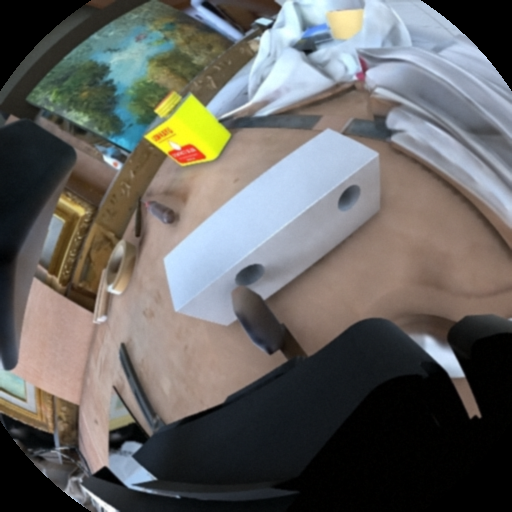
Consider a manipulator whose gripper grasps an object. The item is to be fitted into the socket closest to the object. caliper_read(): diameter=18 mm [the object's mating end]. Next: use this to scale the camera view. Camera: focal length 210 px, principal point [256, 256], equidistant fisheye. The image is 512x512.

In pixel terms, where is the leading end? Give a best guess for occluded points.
[237, 290]
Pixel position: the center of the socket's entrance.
[250, 275]
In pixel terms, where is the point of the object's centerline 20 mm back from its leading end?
[256, 318]
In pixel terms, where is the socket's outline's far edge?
[253, 283]
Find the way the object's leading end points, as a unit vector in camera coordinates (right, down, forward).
[-0.56, -0.72, 0.42]
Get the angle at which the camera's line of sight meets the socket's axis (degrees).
57.2
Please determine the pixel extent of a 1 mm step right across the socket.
1.7
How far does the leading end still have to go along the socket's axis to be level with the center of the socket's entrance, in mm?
3.4 mm
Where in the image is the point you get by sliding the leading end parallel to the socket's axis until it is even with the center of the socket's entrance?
[235, 285]
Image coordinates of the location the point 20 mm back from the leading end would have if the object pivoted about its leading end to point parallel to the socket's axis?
[251, 318]
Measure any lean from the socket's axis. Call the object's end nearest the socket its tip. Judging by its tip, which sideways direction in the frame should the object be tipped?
Right
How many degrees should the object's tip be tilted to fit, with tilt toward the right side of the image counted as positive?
7.1°
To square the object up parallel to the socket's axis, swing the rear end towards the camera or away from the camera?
Towards
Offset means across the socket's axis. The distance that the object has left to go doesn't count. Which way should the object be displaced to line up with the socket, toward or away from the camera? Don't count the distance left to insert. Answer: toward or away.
toward
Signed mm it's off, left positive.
10.4 mm
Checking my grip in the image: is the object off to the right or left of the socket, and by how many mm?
Left, 10.4 mm
